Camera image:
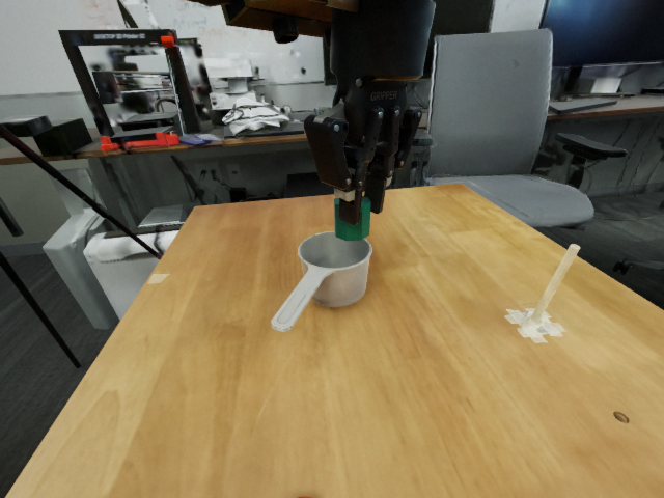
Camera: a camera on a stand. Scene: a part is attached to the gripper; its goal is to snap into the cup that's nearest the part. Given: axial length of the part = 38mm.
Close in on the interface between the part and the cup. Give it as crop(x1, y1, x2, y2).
crop(260, 140, 460, 340)
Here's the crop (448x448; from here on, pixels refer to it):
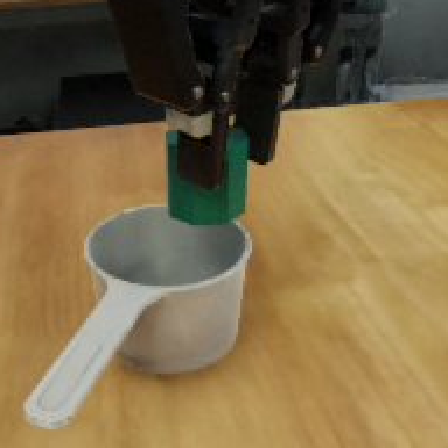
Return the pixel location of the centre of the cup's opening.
(167, 241)
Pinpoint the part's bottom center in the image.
(205, 208)
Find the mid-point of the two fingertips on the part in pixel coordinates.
(225, 170)
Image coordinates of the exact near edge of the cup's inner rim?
(166, 286)
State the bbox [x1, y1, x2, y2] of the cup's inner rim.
[89, 205, 245, 285]
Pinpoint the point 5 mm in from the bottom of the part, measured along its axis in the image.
(205, 199)
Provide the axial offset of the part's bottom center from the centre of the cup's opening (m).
0.0222 m
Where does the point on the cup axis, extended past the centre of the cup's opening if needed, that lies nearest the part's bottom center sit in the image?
(165, 204)
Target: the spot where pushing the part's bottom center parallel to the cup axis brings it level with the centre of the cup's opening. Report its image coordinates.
(205, 246)
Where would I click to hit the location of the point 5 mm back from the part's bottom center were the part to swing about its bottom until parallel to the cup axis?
(205, 199)
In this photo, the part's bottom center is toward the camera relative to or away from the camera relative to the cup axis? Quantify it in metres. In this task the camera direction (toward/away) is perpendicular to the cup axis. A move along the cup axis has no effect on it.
Hard to tell from this view: somewhere between 0.0070 m toward and 0.0030 m away. I'd look again from closer, or from another side.
